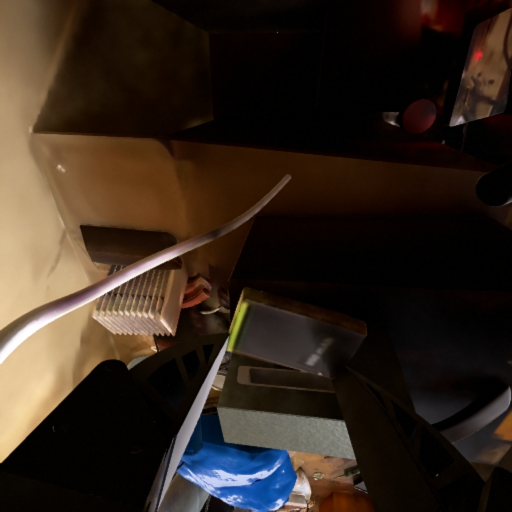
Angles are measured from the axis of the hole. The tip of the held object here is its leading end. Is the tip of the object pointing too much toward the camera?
No
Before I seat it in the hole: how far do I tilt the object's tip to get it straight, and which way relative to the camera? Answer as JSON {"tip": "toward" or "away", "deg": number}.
{"tip": "toward", "deg": 3.6}
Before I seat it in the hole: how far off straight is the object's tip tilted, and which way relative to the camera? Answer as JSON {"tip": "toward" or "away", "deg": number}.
{"tip": "away", "deg": 3.6}
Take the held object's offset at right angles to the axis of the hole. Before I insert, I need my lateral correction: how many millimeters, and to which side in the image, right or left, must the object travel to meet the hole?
9.1 mm, right
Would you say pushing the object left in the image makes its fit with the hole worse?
Yes
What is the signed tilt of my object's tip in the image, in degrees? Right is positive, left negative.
-15.2°
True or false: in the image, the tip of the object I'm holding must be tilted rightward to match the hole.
True
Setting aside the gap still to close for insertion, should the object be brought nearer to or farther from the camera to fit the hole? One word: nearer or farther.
farther
